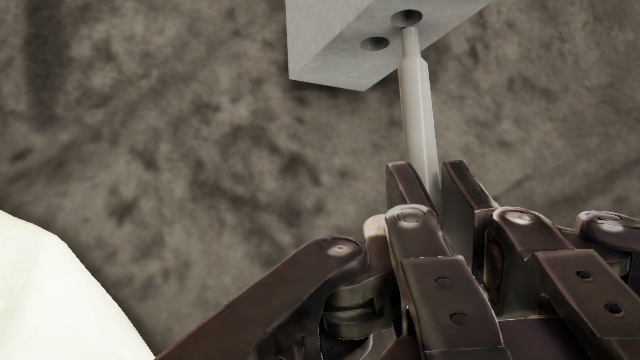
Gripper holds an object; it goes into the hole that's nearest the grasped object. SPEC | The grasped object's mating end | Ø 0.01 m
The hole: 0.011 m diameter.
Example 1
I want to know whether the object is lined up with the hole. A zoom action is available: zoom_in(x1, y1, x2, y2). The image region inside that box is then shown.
zoom_in(360, 0, 500, 140)
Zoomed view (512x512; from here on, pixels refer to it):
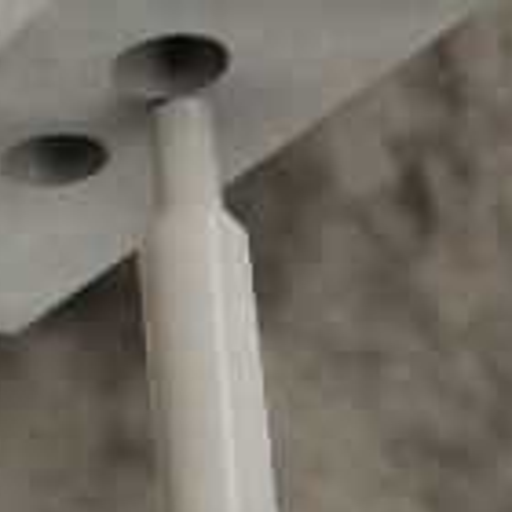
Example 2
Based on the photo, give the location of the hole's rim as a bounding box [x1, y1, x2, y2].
[108, 34, 229, 98]
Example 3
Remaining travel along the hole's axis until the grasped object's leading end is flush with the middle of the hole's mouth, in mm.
1.5 mm
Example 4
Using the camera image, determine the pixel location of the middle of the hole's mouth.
(168, 67)
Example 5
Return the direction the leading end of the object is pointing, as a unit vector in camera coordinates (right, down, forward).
[-0.05, -0.97, 0.23]
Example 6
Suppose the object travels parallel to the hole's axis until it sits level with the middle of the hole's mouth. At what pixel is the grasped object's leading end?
(178, 99)
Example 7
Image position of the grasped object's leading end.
(179, 114)
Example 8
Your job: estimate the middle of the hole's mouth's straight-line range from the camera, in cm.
19.3 cm
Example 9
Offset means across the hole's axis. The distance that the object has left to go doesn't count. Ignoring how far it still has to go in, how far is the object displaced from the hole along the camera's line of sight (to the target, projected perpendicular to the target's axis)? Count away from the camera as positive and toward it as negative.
+6.2 mm
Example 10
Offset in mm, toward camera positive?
-6.2 mm
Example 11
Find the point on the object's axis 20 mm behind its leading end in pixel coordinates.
(198, 311)
